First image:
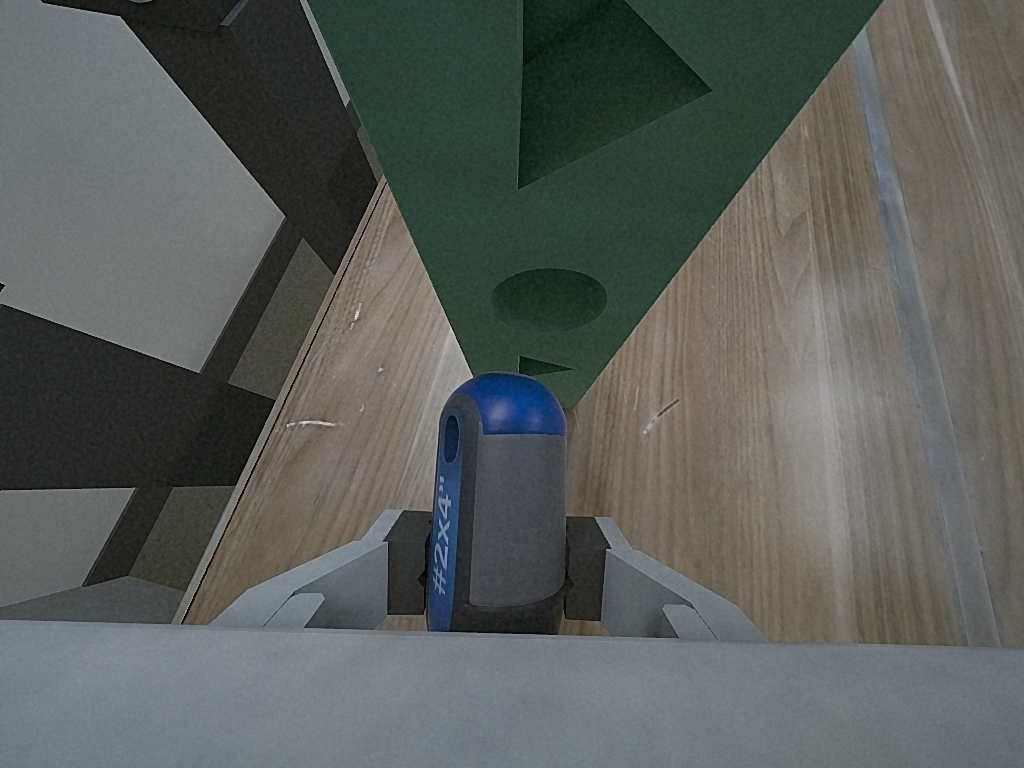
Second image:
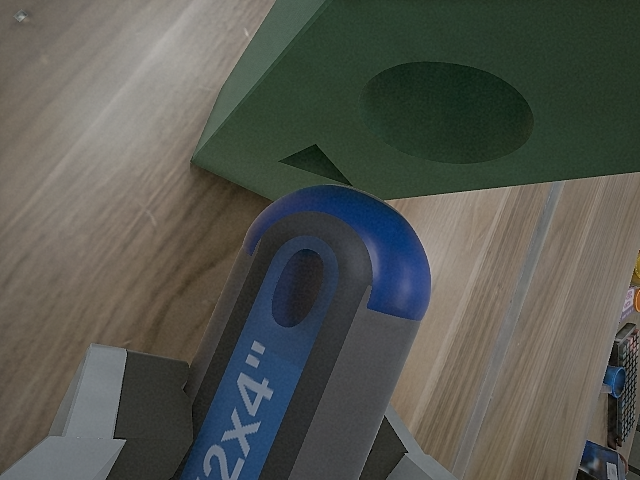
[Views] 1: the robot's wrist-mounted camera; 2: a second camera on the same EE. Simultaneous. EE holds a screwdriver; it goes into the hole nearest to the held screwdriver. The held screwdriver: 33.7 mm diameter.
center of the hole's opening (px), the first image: (547, 306)
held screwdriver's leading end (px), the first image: (505, 375)
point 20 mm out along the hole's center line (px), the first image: (546, 369)
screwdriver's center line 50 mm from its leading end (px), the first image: (497, 571)
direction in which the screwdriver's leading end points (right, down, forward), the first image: [0.04, -0.98, 0.18]
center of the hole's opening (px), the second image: (437, 123)
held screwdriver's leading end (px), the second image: (364, 198)
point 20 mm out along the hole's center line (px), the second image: (410, 211)
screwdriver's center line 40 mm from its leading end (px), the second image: (278, 405)
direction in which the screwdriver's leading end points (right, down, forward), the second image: [0.39, -0.92, 0.04]
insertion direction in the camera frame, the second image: [0.33, -0.93, 0.15]
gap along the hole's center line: 22.3 mm
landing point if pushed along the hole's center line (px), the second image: (400, 91)
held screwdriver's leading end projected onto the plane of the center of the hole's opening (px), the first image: (508, 304)
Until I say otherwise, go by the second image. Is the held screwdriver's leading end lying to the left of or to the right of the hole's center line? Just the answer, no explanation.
left
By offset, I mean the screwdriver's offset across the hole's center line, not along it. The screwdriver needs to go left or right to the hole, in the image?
Right
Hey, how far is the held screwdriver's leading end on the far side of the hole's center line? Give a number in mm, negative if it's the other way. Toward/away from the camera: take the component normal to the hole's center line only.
-7.2
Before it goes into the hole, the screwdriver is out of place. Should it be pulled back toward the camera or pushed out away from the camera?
Pushed out
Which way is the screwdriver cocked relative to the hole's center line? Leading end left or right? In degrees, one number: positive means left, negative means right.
-4
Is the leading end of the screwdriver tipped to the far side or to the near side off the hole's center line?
near side
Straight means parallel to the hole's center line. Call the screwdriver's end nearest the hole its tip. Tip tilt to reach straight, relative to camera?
5° away from the camera.
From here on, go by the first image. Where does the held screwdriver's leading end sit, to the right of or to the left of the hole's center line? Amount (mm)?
left, 11.4 mm
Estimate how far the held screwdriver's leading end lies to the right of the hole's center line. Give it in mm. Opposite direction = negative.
-11.4
